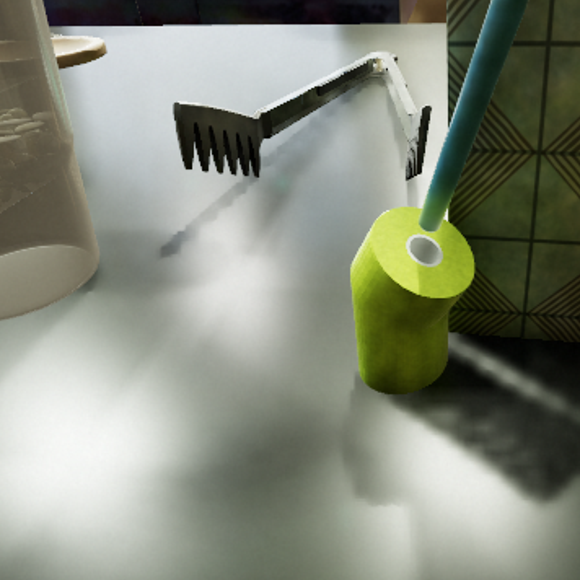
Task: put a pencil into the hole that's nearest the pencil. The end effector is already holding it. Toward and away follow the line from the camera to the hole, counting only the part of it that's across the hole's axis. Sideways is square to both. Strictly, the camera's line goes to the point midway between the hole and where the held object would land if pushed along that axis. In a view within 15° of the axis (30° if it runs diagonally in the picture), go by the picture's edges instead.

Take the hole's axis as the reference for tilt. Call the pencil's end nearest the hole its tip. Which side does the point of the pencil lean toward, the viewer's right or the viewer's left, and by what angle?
The viewer's right, 8.7°
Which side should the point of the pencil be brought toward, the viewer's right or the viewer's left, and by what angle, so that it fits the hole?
The viewer's left, 8.7°
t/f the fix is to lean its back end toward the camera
false
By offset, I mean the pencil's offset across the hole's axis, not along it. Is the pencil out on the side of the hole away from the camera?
Yes
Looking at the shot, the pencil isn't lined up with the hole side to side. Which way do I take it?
Right
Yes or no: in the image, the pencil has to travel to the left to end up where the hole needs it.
No
